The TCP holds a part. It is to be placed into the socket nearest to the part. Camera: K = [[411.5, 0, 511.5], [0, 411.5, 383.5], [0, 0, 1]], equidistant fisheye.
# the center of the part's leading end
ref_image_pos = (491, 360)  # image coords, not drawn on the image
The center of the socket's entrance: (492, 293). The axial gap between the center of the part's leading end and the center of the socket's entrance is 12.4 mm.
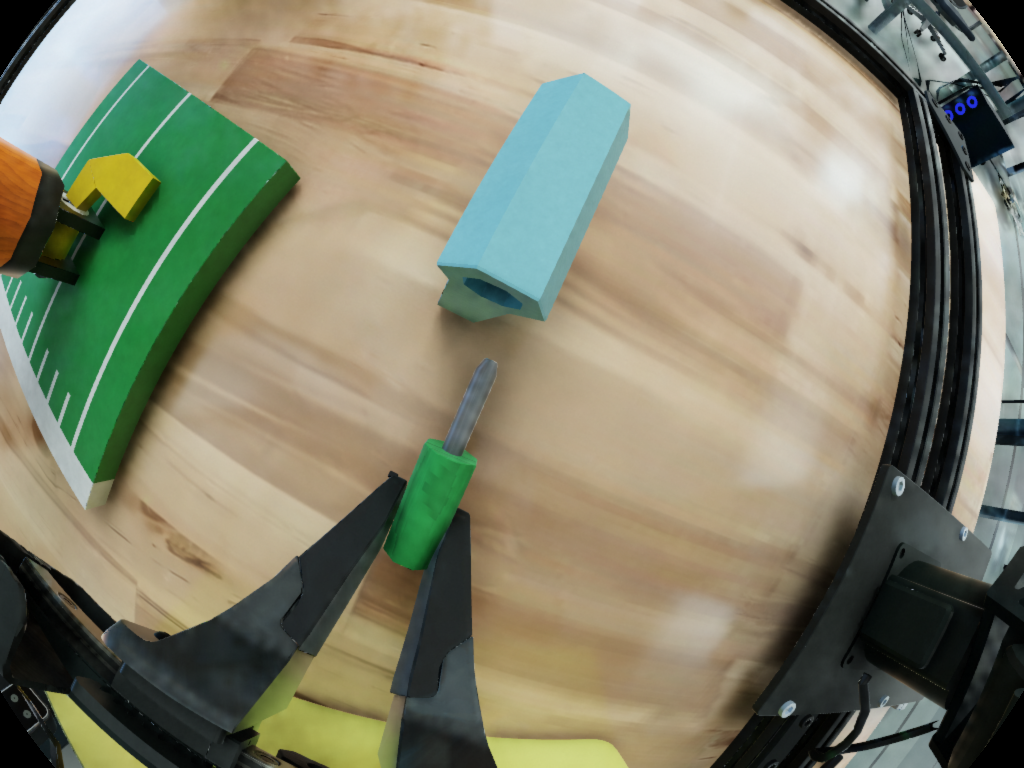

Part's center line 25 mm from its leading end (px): (449, 457)
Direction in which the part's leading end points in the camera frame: [0.41, -0.91, -0.06]
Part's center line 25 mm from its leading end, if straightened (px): (446, 459)
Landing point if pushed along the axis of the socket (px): (513, 312)
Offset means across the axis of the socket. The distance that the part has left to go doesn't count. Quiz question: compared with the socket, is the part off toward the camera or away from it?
Away from it
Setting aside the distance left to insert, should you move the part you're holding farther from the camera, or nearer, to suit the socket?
Nearer
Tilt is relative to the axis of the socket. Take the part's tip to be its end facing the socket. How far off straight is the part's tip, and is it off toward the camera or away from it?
7°, toward the camera
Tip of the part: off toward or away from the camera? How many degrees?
Toward, 7°
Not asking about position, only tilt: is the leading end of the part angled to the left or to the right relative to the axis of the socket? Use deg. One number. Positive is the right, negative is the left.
-1
